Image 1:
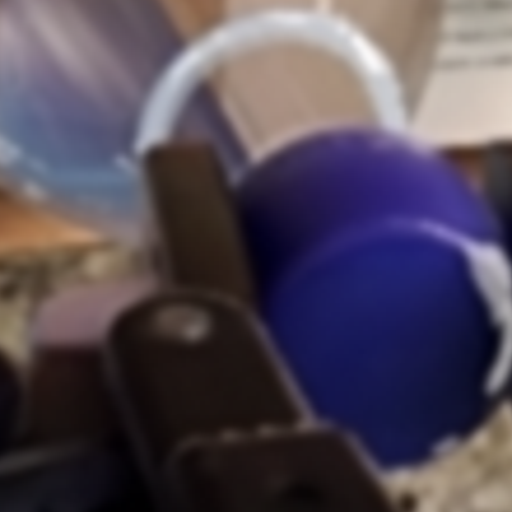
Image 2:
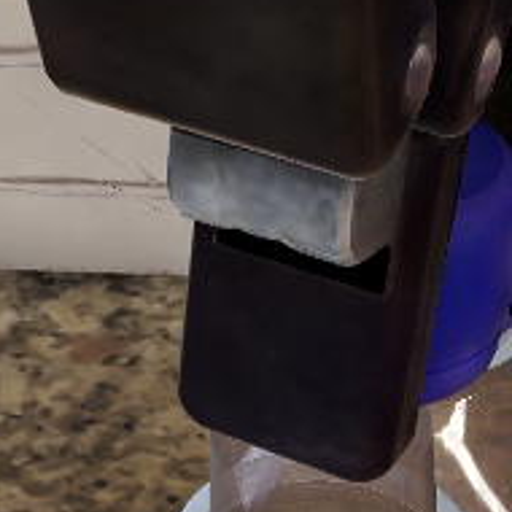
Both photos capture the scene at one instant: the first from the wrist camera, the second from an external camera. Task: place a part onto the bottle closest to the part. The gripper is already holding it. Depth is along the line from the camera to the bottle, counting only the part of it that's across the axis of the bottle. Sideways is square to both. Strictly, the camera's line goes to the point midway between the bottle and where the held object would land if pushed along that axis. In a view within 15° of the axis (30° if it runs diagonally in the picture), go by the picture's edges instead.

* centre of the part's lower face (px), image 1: [343, 254]
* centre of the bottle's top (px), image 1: [317, 214]
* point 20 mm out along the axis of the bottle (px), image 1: [375, 310]
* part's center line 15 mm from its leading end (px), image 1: [373, 323]
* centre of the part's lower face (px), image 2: [345, 328]
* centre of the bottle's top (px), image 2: [318, 424]
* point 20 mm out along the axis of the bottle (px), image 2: [314, 274]
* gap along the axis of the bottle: 13.0 mm
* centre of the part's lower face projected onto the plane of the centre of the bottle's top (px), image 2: [346, 424]
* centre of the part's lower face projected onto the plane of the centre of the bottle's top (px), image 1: [307, 195]
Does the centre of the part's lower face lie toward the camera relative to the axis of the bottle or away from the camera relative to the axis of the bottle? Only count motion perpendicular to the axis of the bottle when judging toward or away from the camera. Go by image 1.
toward
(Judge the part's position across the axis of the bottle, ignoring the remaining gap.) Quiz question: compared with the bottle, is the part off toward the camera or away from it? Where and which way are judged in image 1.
Toward it
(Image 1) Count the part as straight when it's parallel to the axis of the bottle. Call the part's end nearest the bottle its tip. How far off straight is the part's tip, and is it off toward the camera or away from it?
8°, away from the camera
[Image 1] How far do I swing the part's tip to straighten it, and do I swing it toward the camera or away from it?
8°, toward the camera
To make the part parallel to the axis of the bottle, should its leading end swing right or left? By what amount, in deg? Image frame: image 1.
3 degrees left
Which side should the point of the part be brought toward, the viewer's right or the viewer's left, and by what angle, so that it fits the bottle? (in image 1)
The viewer's left, 3°
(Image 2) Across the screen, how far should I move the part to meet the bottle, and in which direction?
2.9 mm to the left
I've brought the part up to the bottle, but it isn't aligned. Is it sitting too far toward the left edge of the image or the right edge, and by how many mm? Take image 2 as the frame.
The right edge, 2.9 mm
